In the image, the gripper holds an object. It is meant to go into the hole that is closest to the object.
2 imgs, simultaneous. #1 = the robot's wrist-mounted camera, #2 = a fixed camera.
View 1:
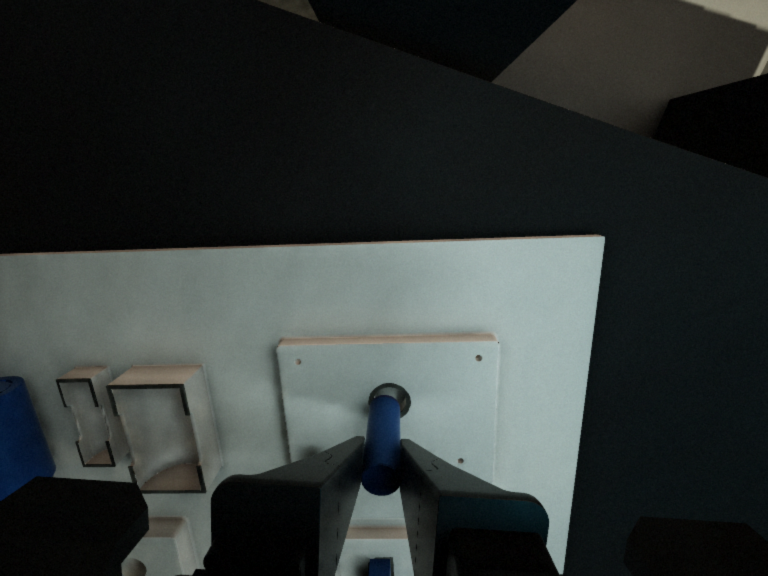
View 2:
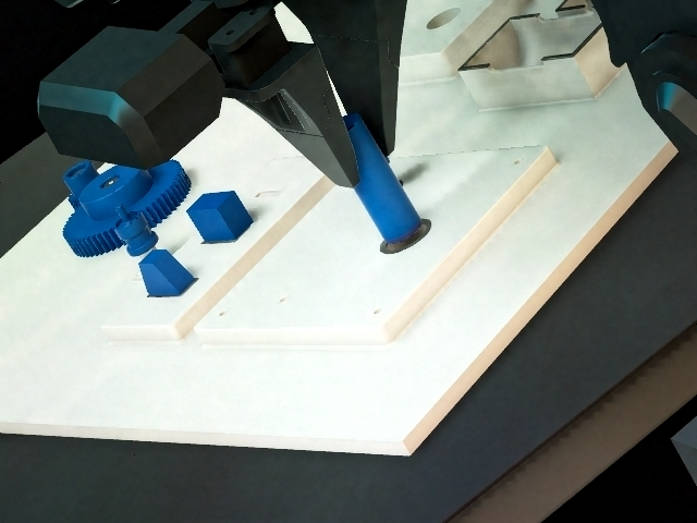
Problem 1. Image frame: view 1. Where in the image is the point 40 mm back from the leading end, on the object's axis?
(381, 463)
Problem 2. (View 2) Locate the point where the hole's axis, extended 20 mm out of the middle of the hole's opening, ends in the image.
(380, 193)
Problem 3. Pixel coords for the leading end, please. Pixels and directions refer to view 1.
(384, 407)
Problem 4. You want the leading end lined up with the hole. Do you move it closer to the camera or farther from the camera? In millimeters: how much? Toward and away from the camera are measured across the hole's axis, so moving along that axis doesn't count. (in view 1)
closer, 3.5 mm
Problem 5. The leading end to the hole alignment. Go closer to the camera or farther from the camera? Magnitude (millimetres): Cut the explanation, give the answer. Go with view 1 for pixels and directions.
closer, 3.5 mm
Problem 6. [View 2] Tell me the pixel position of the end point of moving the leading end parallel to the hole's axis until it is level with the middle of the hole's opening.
(404, 232)
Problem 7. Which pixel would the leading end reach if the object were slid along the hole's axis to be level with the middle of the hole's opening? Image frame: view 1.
(384, 407)
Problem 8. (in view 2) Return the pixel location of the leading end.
(404, 231)
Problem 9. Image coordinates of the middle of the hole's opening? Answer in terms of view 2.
(406, 236)
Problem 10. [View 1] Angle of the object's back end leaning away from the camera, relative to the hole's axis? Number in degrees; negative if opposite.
0
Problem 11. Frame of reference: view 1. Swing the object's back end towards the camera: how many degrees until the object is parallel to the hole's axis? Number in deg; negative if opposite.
0
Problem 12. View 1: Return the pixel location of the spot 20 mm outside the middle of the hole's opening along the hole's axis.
(388, 426)
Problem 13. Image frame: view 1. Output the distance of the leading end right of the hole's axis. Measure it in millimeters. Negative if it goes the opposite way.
-2.4
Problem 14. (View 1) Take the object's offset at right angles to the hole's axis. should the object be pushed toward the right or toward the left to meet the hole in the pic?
toward the right
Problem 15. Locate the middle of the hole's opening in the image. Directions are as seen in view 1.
(389, 401)
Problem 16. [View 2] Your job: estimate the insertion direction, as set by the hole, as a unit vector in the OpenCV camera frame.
[0.48, 0.79, 0.38]
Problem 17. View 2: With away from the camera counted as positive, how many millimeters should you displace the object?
-4.2 mm
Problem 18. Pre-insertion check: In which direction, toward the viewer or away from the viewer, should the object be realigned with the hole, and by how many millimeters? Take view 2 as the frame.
Toward the viewer, 4.2 mm
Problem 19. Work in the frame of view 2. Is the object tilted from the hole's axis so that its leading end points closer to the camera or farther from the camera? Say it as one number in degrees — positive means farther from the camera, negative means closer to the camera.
0
